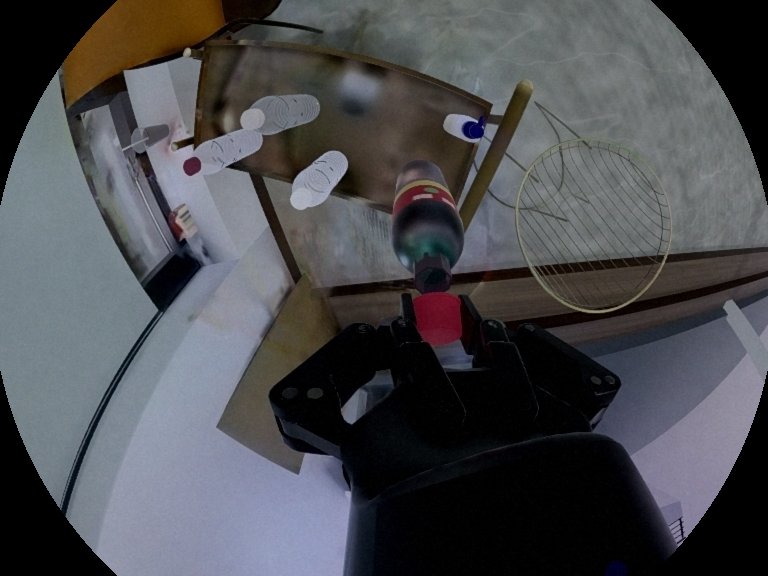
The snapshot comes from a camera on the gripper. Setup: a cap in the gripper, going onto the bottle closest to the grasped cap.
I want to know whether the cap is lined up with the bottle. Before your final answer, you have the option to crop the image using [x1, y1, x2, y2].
[380, 230, 510, 360]
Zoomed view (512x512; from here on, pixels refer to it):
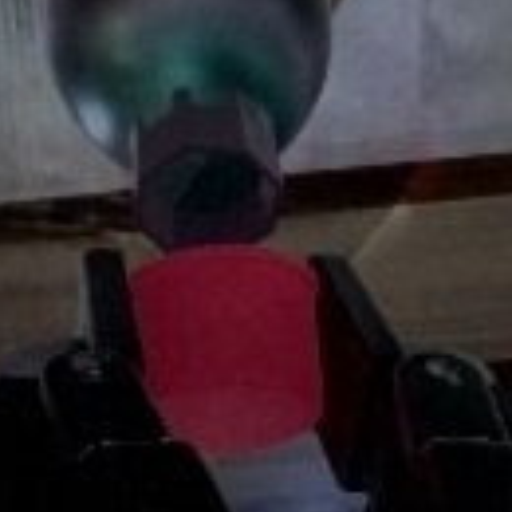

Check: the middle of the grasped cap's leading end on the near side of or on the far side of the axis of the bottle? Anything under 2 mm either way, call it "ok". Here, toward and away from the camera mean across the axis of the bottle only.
Far side

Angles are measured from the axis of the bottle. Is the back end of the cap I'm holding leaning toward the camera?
No.

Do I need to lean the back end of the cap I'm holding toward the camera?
Yes.

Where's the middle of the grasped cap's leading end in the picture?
[217, 299]

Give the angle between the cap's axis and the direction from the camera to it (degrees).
61.4

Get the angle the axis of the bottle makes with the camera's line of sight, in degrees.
38.8

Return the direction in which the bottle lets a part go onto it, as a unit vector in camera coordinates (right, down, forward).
[0.07, -0.64, 0.77]

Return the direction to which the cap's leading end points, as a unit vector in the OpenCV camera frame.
[0.03, -0.84, 0.54]

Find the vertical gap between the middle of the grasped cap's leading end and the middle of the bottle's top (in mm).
17.1

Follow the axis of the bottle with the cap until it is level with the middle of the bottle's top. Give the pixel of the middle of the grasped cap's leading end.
[209, 229]

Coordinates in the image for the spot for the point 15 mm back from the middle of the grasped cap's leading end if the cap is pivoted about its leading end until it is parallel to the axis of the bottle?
[224, 369]
